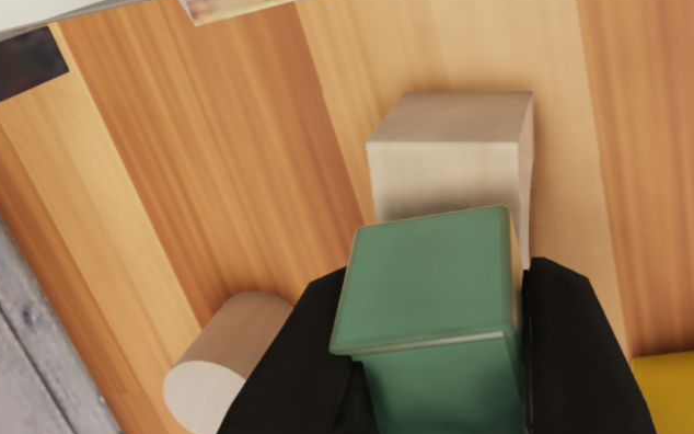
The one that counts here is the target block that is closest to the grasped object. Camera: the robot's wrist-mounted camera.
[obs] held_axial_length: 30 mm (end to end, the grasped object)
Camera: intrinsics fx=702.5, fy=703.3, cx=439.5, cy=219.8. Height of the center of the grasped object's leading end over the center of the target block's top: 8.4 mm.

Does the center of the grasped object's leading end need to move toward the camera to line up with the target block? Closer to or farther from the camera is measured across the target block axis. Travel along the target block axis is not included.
No
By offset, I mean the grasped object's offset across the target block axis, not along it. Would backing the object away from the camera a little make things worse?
No
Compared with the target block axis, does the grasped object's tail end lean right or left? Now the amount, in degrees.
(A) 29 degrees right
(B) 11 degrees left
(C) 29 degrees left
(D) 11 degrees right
D
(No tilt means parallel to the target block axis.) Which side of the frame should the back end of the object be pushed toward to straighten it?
Left
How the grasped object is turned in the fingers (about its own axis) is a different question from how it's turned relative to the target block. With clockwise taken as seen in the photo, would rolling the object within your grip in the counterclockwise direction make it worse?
Yes
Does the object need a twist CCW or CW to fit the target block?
It needs an 8° twist CW.
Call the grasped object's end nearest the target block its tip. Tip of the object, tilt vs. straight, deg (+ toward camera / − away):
7°
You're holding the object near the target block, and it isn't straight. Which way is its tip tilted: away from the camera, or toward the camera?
toward
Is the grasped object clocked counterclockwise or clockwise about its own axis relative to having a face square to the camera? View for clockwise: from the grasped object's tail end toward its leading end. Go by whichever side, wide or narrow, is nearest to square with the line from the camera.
Counterclockwise
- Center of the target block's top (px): x=451, y=282
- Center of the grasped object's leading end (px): x=447, y=270
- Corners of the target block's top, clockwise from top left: x=363, y=141, x=518, y=141, x=526, y=402, x=398, y=391
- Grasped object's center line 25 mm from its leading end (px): x=440, y=376
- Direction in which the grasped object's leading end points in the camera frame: [0.06, -0.62, 0.78]
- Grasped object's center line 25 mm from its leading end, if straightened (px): x=415, y=355
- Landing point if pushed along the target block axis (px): x=456, y=247
